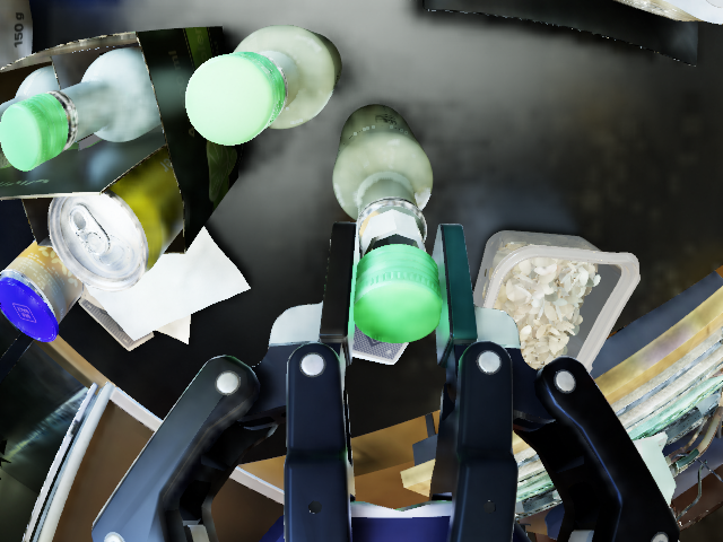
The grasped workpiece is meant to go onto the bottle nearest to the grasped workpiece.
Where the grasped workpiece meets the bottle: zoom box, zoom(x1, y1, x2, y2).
zoom(320, 200, 470, 350)
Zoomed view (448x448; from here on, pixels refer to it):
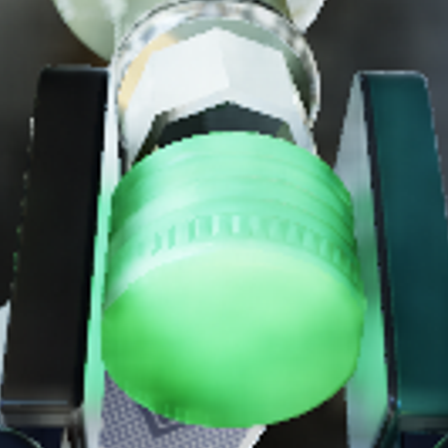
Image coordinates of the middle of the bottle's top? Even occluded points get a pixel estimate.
x=224, y=174
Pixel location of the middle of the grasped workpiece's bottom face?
x=229, y=224
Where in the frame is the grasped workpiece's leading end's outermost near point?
x=213, y=123
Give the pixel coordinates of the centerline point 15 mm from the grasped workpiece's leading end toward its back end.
x=233, y=332
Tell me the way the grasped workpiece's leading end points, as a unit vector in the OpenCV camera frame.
[0.04, -0.65, 0.76]
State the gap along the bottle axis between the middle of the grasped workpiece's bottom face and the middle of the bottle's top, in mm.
6.6 mm
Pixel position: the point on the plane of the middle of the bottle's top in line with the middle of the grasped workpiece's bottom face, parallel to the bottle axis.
x=223, y=188
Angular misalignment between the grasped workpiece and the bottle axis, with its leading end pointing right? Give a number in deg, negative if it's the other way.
3.8
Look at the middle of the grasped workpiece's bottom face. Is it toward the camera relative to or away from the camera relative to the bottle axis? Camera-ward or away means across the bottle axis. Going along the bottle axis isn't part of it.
Away
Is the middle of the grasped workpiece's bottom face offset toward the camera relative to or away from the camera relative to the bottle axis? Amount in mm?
Away, 1.8 mm
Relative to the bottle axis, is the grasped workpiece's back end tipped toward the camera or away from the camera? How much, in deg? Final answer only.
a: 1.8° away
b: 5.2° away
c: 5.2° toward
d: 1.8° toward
b
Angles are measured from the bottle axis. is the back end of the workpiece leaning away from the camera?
yes
